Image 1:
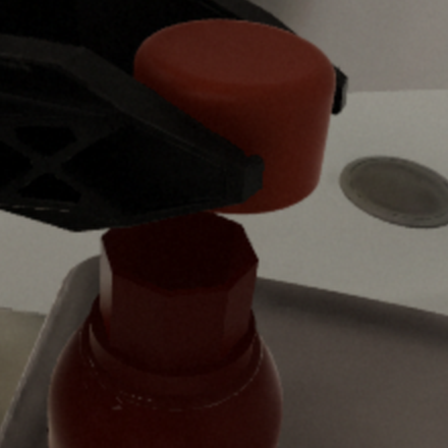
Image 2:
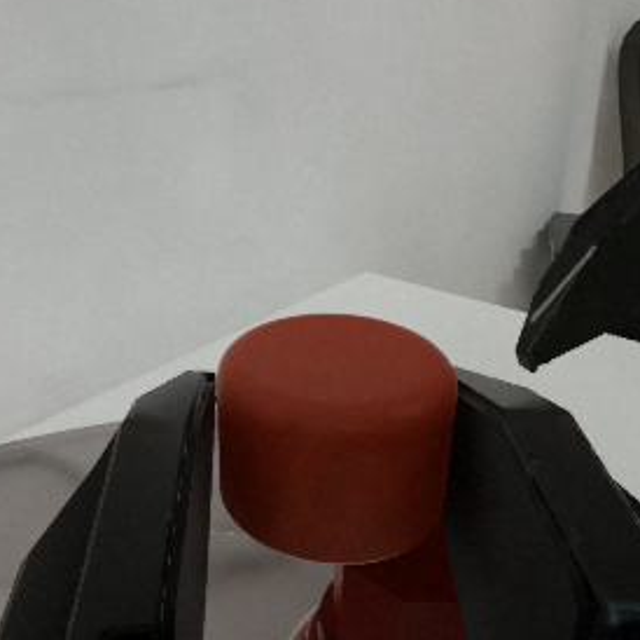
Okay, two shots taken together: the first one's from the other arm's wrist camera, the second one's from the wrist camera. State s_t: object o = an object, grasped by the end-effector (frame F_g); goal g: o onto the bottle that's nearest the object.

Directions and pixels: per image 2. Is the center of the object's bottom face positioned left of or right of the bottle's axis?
Left

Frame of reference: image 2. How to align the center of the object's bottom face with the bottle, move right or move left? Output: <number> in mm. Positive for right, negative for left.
13.4
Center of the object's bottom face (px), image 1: [226, 163]
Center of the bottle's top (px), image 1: [180, 248]
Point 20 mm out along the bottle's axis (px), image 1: [189, 140]
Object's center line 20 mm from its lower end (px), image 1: [236, 52]
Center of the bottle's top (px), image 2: [423, 539]
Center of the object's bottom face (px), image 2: [330, 486]
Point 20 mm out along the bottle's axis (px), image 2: [437, 416]
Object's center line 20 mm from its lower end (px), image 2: [335, 357]
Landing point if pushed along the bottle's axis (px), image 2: [327, 538]
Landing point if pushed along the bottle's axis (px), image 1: [220, 208]
